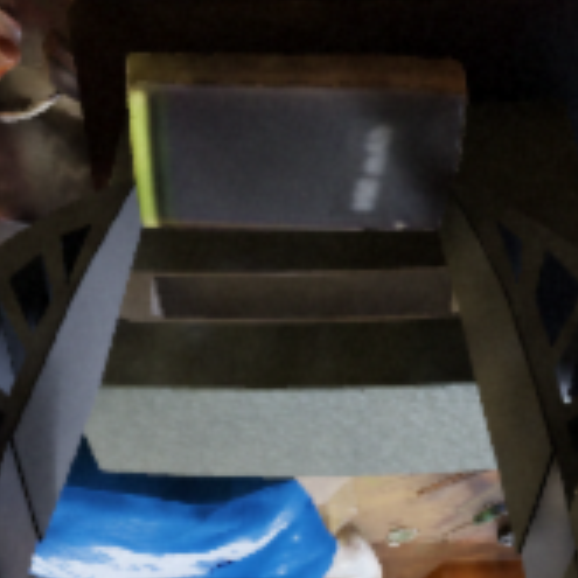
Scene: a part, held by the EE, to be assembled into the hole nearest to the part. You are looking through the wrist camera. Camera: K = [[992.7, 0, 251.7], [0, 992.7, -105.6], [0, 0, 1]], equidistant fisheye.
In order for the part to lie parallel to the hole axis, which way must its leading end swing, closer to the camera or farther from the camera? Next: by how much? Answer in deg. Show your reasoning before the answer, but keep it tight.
Leading end at (295, 222)
30 mm back along its center line: (289, 105)
If it were straight, that would be at (285, 103)
The difference has a component of 2.3 px closer to the camera
At about 4.01 px/mm, that's 2.3 / 4.01 = 0.6 mm
Its back end leans asin(0.6 / 30) = 1° that way, so its leading end points farther from the camera
Final answer: closer, 1°
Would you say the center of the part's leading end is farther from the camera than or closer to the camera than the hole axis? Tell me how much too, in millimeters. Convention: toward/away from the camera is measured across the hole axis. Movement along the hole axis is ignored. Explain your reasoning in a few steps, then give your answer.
Leading end at (295, 222), hole at (303, 296)
Gap along the axis ≈ 20.7 mm
Pushed straight in, it lands at (301, 289)
Its miss has a component of 7.4 px farther from the camera
Scale that way ≈ 3.91 px/mm
Offset = 7.4 / 3.91 = 1.9 mm
Final answer: farther, 1.9 mm
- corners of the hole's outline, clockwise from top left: (153, 276), (457, 270), (462, 311), (146, 317)
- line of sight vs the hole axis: 37°
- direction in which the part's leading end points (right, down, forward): [0.06, 0.86, 0.51]
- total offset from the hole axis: 1.9 mm
